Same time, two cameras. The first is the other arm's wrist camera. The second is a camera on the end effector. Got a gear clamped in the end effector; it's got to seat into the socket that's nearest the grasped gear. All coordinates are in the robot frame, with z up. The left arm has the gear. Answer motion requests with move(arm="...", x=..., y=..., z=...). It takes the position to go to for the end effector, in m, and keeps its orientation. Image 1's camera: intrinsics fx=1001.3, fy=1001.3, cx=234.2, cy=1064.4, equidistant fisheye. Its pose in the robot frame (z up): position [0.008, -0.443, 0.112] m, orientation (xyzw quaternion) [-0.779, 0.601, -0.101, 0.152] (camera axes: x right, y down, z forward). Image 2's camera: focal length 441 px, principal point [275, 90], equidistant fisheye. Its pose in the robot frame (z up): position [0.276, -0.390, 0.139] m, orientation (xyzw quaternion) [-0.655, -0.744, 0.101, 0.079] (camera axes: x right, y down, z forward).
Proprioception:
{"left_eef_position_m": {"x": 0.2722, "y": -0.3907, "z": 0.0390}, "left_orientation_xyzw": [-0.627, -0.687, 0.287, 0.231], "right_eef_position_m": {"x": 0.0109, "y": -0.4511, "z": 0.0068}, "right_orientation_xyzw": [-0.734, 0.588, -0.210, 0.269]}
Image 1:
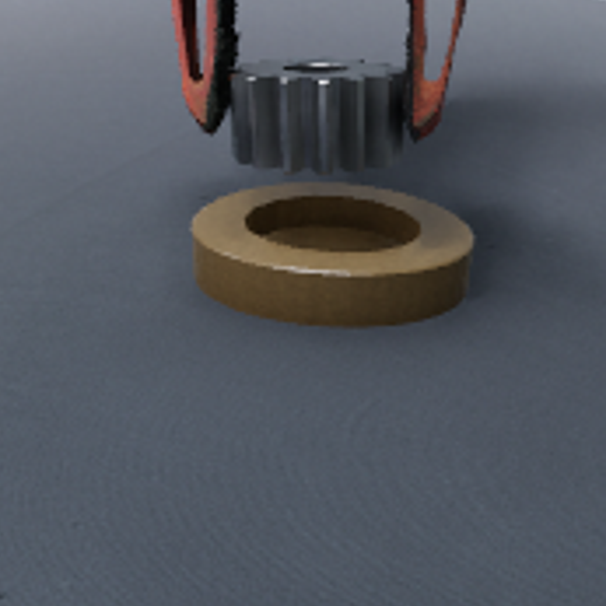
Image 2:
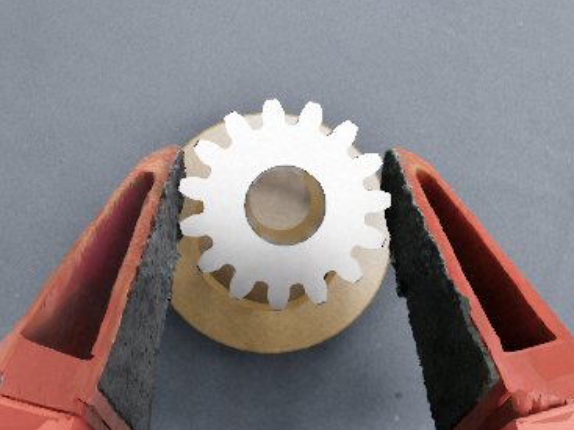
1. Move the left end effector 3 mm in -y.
move(arm="left", x=0.2722, y=-0.3937, z=0.0390)
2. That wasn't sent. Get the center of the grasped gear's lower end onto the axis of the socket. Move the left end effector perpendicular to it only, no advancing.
move(arm="left", x=0.2832, y=-0.3929, z=0.0390)
